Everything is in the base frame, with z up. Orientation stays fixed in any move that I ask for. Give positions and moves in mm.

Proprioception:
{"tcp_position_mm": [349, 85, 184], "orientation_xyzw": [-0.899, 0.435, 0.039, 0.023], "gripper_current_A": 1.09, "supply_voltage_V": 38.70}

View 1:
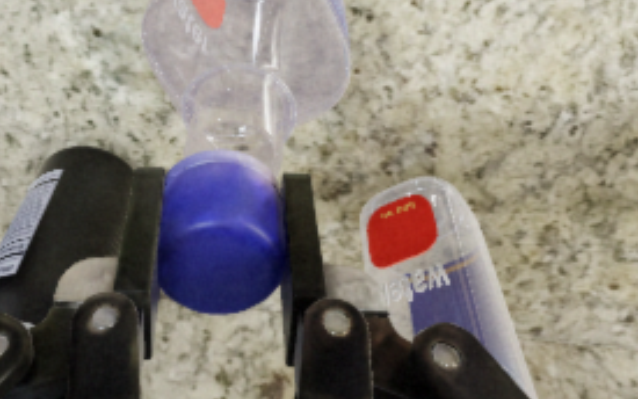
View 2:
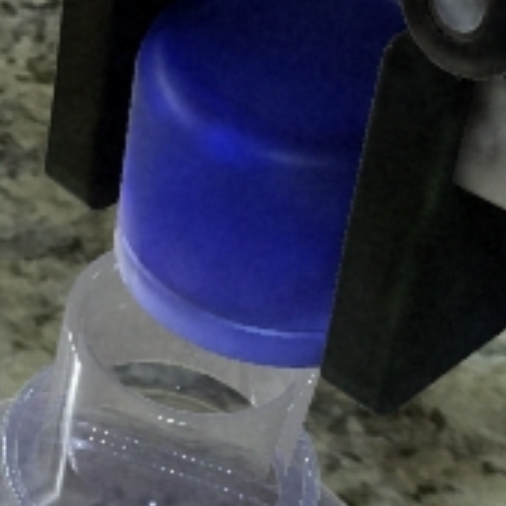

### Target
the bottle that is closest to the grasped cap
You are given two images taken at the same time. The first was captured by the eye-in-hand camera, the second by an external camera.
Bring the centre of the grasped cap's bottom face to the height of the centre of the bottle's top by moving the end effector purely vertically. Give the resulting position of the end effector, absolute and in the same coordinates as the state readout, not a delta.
[349, 85, 176]
